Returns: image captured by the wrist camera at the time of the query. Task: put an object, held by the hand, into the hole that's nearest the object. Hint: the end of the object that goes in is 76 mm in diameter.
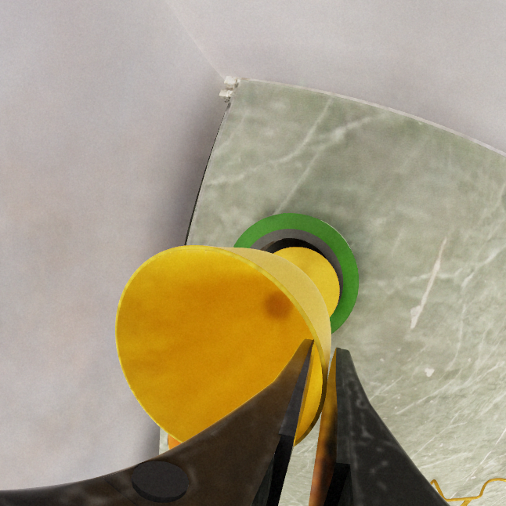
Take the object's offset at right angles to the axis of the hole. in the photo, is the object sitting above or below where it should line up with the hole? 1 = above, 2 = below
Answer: 2
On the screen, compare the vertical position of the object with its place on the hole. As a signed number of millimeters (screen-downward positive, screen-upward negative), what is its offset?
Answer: +6.0 mm
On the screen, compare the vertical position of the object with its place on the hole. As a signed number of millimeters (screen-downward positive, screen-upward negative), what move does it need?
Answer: -6.0 mm
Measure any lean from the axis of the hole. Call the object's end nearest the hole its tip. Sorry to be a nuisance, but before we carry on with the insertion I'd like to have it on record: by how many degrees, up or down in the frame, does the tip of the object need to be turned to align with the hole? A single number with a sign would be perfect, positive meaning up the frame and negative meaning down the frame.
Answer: +3°
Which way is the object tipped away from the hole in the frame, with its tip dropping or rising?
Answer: dropping
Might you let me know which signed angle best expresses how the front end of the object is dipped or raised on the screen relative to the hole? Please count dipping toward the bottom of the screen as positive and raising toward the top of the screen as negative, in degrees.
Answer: +3°
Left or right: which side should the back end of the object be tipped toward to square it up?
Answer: Right
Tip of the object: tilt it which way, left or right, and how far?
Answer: 2° to the left
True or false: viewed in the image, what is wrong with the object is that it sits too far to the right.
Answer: True
